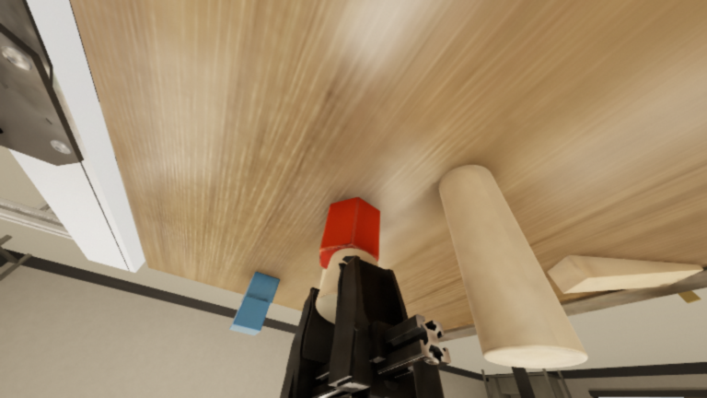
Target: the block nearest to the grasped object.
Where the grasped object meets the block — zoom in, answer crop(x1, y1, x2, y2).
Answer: crop(280, 190, 430, 340)
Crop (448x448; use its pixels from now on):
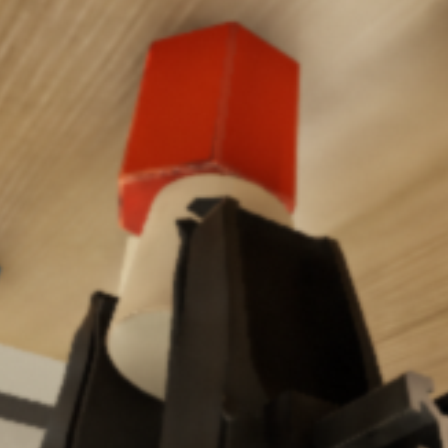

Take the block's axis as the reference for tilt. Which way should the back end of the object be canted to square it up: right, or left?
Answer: It should be canted right.

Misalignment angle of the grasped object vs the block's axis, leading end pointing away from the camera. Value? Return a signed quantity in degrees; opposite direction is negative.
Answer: 12

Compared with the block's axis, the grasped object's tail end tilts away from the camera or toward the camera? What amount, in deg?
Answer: Toward, 12°

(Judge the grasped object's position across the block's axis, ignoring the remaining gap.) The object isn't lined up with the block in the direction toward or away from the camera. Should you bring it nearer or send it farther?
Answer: Farther

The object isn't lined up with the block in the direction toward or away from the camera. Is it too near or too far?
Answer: Too near

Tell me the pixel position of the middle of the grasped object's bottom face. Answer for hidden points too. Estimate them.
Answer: (222, 225)

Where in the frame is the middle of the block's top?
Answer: (202, 218)

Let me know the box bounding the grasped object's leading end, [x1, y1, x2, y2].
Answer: [151, 172, 296, 273]

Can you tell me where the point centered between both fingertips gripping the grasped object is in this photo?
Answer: (201, 264)

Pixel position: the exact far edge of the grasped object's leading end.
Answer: (215, 270)

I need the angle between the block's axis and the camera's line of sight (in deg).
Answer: 62°

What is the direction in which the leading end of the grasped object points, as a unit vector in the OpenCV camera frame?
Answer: [0.18, -0.54, 0.82]

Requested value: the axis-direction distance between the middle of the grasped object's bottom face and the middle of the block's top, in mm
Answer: 5.8 mm

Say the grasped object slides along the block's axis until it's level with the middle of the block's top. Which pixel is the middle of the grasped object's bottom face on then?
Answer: (225, 199)
